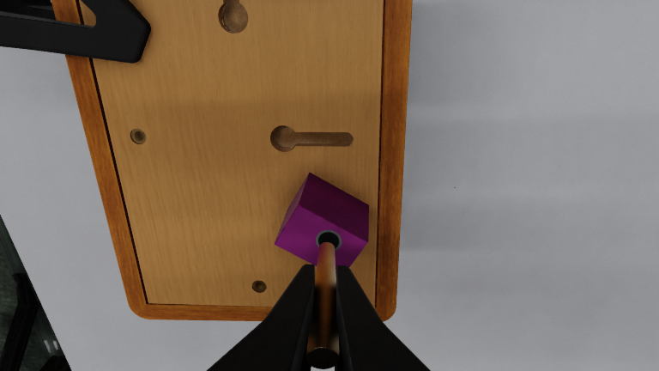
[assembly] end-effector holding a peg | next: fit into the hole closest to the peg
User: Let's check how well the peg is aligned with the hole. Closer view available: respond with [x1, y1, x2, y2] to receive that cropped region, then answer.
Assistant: [260, 180, 400, 320]
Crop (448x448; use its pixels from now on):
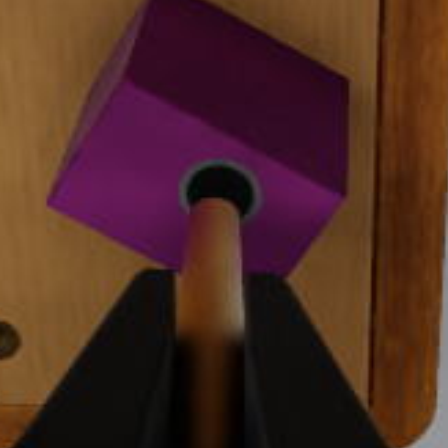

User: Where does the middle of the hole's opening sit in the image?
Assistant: [220, 194]

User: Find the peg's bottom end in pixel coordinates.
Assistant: [213, 218]

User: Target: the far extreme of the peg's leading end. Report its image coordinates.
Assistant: [210, 238]

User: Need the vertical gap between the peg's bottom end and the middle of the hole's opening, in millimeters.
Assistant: 5.5 mm

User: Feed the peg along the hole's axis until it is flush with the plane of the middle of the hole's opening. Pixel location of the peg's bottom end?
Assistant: [219, 188]

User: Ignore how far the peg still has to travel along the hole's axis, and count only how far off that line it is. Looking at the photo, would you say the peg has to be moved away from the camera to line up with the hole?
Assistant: Yes

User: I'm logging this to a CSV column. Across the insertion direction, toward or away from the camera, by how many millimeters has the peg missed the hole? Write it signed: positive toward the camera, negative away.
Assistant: 0.7

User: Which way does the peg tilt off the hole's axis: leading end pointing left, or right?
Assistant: left

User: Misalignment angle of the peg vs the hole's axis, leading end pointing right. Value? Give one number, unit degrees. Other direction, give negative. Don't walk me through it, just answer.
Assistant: -5

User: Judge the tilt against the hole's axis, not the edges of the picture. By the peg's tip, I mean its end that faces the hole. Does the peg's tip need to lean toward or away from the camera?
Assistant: It needs to lean away from the camera.

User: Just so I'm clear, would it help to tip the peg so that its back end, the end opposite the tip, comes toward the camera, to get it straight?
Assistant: Yes

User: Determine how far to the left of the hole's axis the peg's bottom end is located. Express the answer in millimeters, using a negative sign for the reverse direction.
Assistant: 0.2
